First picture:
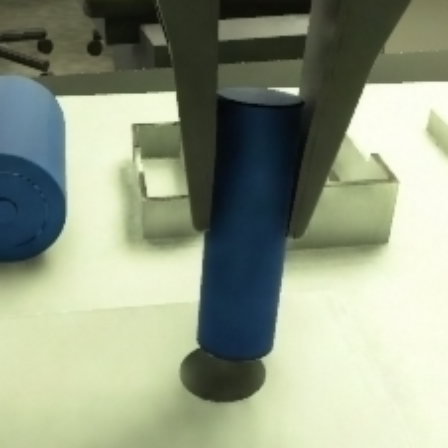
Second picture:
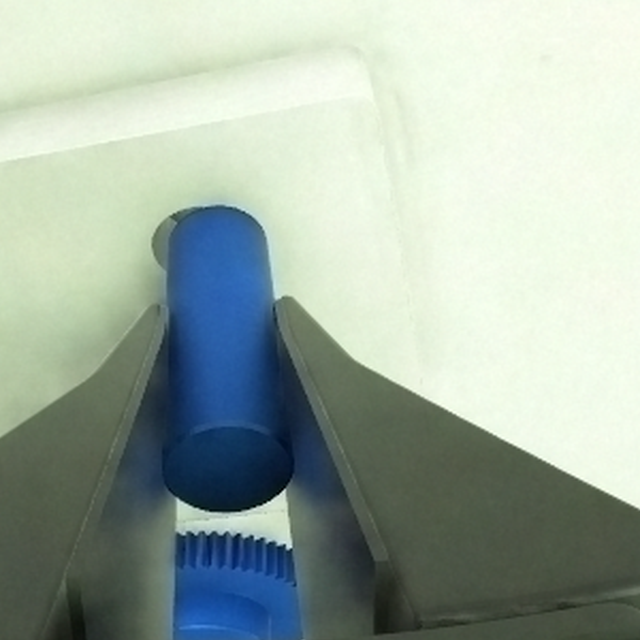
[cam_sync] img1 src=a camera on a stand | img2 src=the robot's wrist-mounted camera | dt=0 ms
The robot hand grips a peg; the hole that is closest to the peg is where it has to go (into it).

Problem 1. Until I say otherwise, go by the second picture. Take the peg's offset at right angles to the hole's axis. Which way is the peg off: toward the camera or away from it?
Toward the camera, 4 mm.
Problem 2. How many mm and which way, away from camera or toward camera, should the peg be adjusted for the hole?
4 mm away from the camera.
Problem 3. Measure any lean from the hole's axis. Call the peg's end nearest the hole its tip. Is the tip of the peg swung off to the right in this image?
No.
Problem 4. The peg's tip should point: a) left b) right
b
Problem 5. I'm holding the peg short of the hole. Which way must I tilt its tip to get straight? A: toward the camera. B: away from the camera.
A
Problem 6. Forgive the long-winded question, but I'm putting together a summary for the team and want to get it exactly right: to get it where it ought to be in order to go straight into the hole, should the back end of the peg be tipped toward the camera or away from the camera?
Away
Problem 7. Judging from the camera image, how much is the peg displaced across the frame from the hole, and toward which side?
2 mm toward the right
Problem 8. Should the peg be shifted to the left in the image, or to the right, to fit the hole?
It should be shifted to the left.
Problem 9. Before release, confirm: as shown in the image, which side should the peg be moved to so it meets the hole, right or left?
Left
